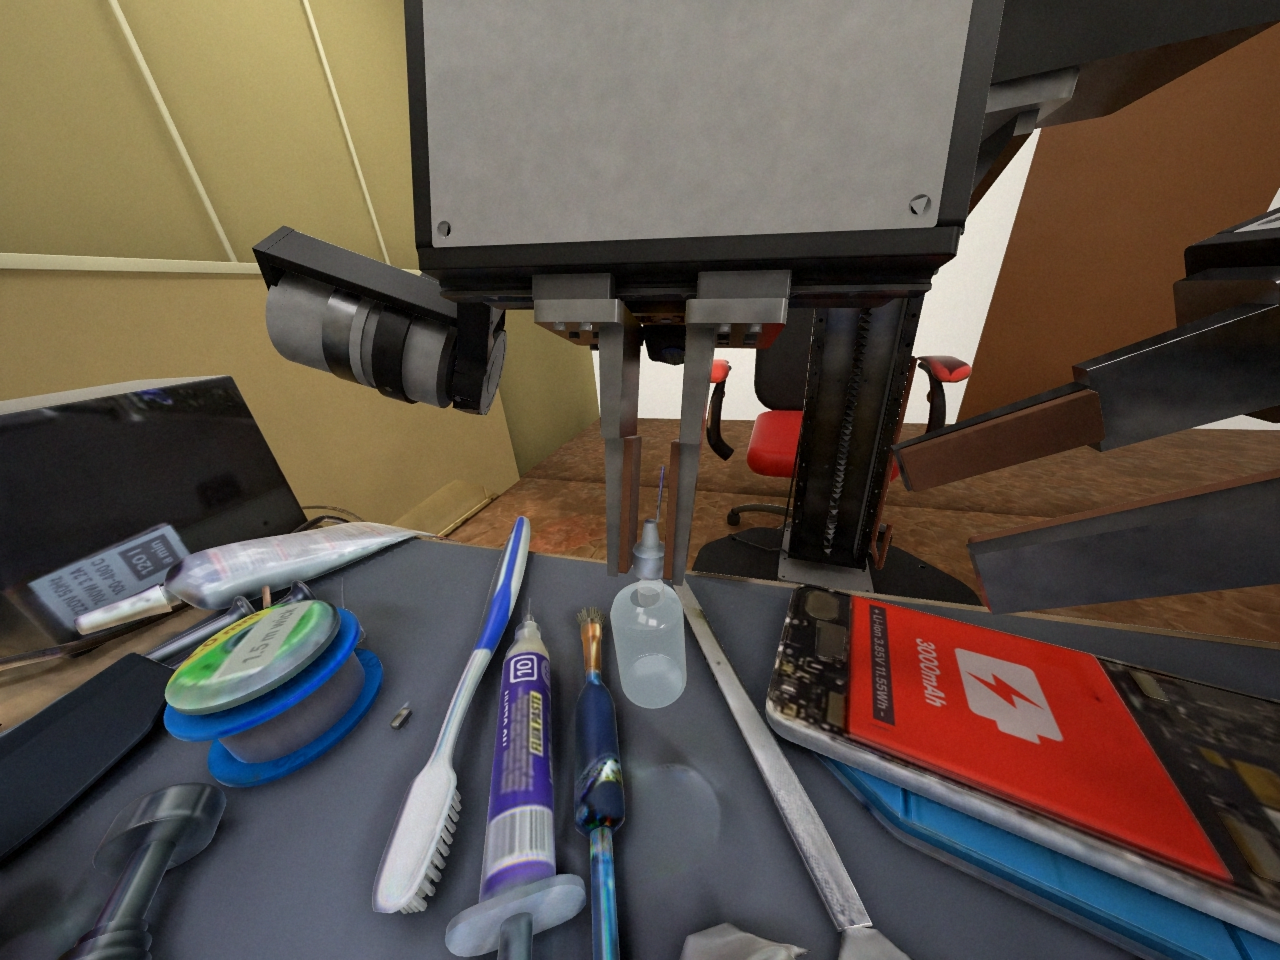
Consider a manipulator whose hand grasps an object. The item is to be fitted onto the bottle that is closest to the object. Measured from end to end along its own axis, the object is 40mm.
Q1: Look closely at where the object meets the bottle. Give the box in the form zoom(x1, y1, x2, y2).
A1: zoom(570, 460, 710, 600)
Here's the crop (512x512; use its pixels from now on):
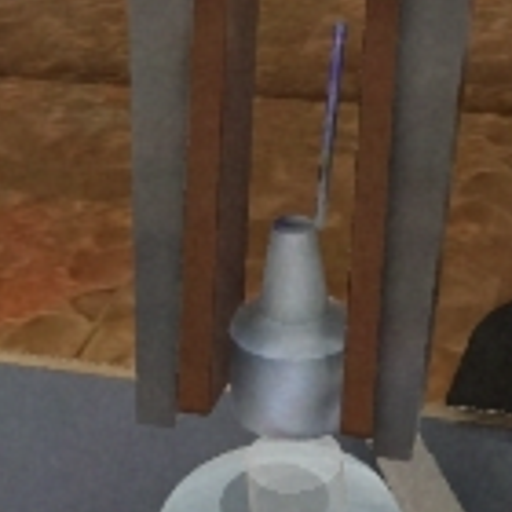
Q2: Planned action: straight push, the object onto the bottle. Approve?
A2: Not yet. Tilt the object's top 4° left and 5° to the near side, pivoting on its bottom. Move the object 4 mm to the near side. Then guide it straight on.
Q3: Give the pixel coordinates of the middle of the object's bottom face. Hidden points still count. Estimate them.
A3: (294, 402)
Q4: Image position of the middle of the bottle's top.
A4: (294, 457)
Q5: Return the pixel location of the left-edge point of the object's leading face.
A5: (229, 403)
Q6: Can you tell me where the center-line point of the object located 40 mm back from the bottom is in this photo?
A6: (292, 23)
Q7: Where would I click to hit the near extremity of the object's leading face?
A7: (297, 440)
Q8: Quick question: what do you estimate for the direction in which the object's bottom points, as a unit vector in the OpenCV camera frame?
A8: [0.01, 0.94, 0.35]
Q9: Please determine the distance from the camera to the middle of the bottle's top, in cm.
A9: 14.3 cm
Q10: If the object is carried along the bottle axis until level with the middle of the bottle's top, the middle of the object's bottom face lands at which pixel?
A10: (296, 429)
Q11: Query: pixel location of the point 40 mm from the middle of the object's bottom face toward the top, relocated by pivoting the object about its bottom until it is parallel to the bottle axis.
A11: (265, 39)
